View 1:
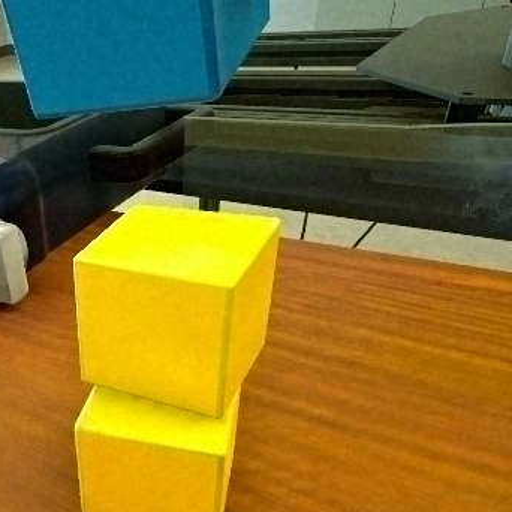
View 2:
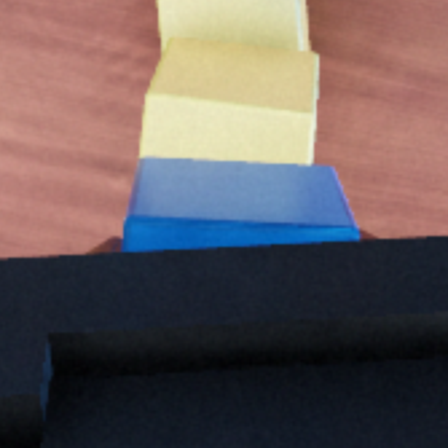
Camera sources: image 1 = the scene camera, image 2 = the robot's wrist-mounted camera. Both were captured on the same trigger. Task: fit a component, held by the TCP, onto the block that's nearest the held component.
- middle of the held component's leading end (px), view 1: (151, 71)
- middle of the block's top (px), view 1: (177, 237)
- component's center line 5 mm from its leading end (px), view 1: (146, 37)
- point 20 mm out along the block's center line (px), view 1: (180, 126)
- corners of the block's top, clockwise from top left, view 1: (68, 259), (134, 202), (283, 216), (236, 285)
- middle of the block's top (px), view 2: (222, 184)
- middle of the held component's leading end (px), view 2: (230, 262)
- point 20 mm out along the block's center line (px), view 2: (210, 247)
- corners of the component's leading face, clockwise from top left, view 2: (137, 154), (335, 164), (325, 372), (121, 364)
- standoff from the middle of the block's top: 29.2 mm
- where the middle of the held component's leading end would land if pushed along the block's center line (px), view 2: (244, 167)
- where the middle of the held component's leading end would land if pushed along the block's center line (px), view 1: (152, 242)

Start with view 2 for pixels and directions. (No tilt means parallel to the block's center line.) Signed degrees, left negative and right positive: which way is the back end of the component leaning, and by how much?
+4°

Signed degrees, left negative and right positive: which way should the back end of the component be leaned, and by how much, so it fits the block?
-4°

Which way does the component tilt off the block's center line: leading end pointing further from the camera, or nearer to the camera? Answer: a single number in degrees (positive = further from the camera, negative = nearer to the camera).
12

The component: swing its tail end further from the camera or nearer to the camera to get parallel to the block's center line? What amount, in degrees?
further, 12°

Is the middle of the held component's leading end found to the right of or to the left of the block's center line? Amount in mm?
right, 3.3 mm

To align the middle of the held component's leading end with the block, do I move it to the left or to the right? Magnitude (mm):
left, 3.3 mm

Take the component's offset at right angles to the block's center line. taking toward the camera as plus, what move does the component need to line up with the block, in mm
-3.7 mm

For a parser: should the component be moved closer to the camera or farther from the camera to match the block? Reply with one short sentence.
It should be moved farther from the camera.

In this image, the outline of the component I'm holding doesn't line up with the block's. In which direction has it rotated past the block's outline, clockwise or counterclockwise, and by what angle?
Counterclockwise, 2°.

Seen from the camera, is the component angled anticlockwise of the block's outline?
Yes

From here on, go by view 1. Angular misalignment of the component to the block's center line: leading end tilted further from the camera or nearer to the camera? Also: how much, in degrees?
further, 9°

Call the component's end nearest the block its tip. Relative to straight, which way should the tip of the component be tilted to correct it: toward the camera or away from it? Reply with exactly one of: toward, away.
toward
